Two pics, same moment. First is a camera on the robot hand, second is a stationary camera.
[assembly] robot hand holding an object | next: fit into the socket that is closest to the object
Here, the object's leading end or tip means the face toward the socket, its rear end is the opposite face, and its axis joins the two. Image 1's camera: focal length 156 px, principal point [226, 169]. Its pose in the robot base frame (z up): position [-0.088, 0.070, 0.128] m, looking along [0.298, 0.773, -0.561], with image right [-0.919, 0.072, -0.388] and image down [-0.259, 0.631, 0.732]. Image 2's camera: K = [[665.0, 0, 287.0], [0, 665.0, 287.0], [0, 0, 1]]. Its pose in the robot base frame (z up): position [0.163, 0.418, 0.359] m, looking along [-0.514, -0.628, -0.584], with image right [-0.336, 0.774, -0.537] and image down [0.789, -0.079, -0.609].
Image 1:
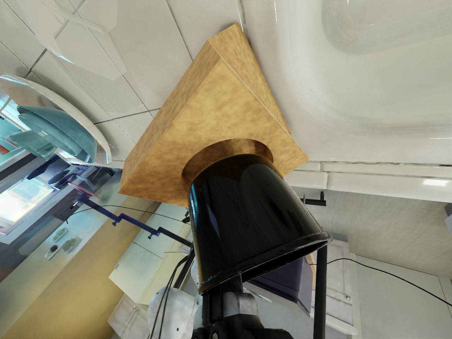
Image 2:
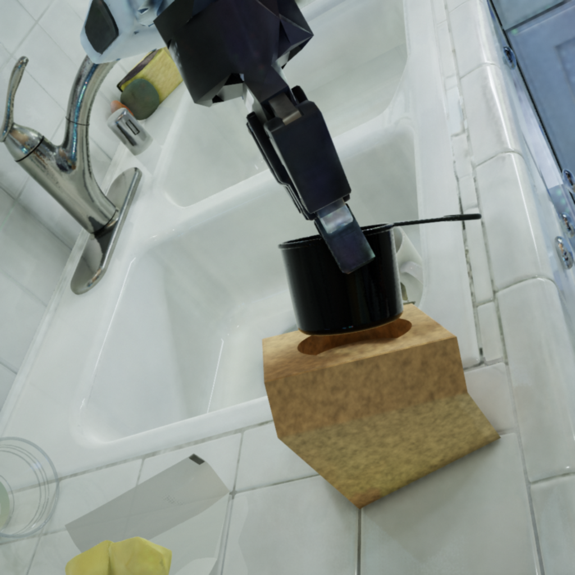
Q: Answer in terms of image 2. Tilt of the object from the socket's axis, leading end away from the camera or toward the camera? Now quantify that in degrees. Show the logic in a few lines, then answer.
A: If it were straight, the object would be seen about 77° from end-on
It's seen about 80° from end-on
Its rear end leans 80 - 77 = 3° away from the camera, so its leading end points toward the camera
=> 3° toward

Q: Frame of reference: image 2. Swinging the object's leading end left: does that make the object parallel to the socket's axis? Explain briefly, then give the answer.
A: Leading end at [351, 324]
30 mm back along its center line: [343, 279]
If it were straight, that would be at [341, 280]
The difference has a component of 2.0 px right
At about 1.54 px/mm, that's 2.0 / 1.54 = 1.3 mm
Its rear end leans asin(1.3 / 30) = 2° that way, so its leading end points left
=> no
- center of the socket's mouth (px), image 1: [229, 176]
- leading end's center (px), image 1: [231, 184]
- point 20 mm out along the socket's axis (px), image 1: [236, 196]
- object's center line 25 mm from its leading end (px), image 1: [242, 211]
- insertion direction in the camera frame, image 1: [-0.24, -0.74, 0.63]
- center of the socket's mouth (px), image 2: [353, 335]
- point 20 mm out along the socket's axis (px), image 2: [347, 306]
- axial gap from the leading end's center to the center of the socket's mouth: 8.0 mm
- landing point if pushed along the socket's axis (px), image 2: [353, 335]
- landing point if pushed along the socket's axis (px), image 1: [228, 176]
